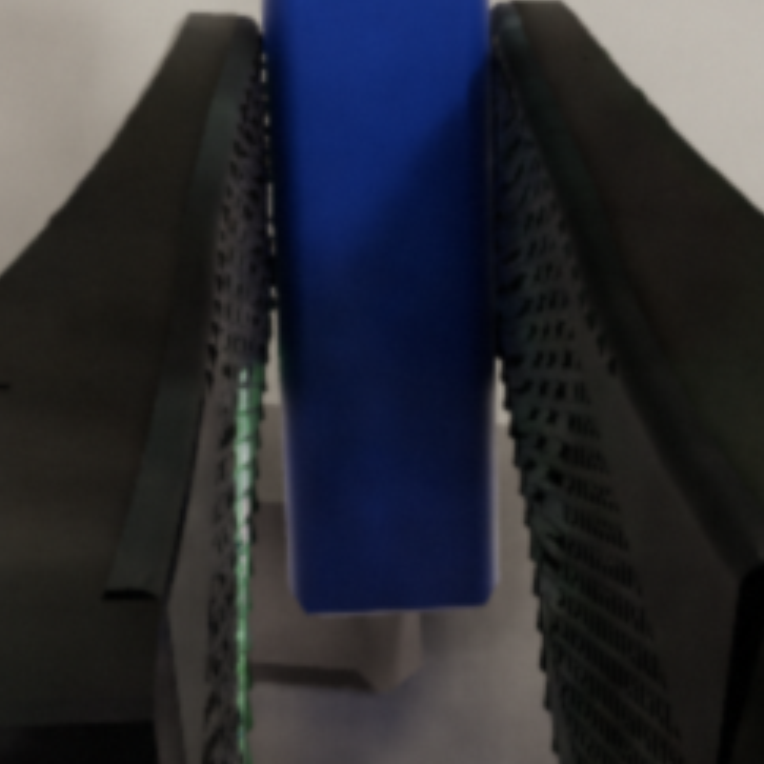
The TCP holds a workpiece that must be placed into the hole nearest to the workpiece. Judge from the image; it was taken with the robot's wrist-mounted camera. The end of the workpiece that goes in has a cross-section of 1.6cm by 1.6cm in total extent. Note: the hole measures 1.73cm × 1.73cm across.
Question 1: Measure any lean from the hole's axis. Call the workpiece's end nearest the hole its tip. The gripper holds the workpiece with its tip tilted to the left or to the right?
The tip is tilted to the right.
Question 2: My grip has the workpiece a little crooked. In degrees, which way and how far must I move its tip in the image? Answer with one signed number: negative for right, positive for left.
10°
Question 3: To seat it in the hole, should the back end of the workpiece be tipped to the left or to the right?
right
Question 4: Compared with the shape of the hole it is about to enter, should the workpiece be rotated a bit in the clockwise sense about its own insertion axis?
Yes
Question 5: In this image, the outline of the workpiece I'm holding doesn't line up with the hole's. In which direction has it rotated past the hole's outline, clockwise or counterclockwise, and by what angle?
Counterclockwise, 2°.
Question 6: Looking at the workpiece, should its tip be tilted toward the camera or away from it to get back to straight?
away
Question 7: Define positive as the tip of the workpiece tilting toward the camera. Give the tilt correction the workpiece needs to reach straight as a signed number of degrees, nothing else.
-12
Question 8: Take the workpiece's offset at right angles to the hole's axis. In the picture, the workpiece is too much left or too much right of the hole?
Too much right
